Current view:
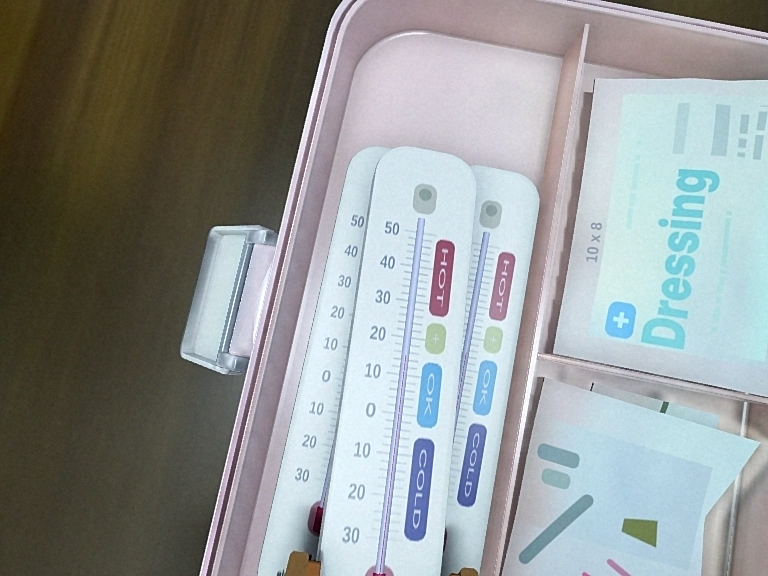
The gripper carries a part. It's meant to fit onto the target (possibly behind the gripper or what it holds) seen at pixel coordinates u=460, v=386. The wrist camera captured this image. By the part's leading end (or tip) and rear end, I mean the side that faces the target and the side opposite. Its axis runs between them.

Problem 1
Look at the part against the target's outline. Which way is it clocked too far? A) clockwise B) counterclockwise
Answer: B

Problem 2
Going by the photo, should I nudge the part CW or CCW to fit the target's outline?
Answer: Nudge it 3° CW.

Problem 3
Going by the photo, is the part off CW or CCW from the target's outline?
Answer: It's off 3° CCW.

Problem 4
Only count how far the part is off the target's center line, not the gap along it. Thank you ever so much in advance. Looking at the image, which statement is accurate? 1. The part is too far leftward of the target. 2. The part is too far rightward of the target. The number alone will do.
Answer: 1

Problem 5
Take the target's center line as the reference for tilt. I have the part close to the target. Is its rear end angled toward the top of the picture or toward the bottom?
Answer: Top

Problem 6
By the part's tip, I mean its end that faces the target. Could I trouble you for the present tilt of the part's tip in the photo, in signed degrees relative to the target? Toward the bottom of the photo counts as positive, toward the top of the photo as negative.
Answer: +5°

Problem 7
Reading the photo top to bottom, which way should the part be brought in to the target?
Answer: Toward the top

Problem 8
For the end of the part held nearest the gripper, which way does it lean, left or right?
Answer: right

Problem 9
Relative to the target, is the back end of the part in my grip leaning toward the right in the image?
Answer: Yes

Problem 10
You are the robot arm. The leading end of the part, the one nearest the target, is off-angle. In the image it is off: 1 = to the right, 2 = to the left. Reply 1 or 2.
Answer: 2
